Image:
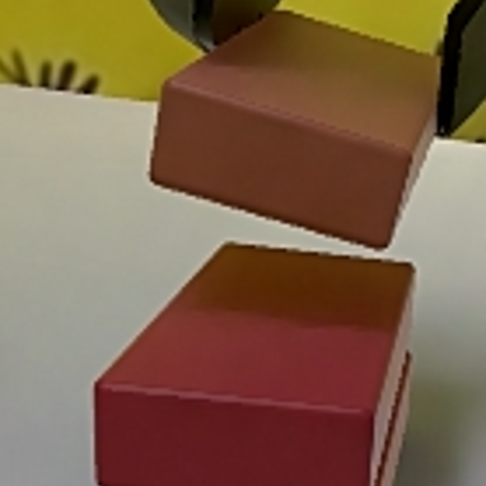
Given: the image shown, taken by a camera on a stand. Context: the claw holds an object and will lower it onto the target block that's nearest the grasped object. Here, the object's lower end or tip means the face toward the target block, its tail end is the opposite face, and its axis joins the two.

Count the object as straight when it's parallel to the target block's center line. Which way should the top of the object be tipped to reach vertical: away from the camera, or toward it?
away

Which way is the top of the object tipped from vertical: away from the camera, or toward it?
toward

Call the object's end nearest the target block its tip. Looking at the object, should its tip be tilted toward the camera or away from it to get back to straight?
toward

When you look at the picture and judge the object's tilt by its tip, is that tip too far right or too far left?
The tip is too far left.

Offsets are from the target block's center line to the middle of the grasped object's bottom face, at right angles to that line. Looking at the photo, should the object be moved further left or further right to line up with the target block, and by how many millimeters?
Further left, 3.0 mm

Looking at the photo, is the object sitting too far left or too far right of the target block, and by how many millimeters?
Too far right, 3.0 mm

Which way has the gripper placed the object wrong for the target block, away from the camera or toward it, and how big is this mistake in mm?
Away from the camera, 24.1 mm.

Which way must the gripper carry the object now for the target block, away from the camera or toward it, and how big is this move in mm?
Toward the camera, 24.1 mm.
